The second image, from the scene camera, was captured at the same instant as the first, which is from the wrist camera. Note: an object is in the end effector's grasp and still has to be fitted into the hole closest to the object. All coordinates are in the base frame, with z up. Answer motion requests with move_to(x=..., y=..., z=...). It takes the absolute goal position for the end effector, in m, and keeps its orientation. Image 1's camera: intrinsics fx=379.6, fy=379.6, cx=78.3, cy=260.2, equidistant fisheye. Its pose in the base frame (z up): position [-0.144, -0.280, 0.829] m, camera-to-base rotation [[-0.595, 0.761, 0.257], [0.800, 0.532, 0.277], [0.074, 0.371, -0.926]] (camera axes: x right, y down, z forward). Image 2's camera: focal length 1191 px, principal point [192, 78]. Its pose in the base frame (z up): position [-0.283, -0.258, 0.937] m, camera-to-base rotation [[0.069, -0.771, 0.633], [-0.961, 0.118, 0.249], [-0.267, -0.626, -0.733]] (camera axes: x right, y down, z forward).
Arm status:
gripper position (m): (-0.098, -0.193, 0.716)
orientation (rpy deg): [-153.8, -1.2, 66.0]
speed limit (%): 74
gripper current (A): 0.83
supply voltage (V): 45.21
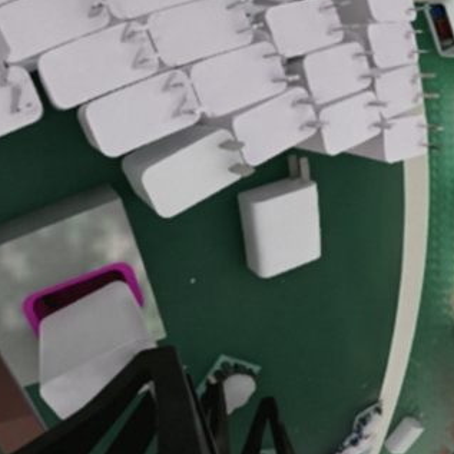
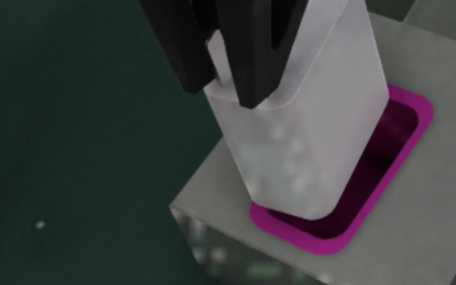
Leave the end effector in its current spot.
move_to(x=-0.098, y=-0.193, z=0.716)
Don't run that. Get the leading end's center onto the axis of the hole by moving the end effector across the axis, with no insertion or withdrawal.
move_to(x=-0.100, y=-0.198, z=0.716)
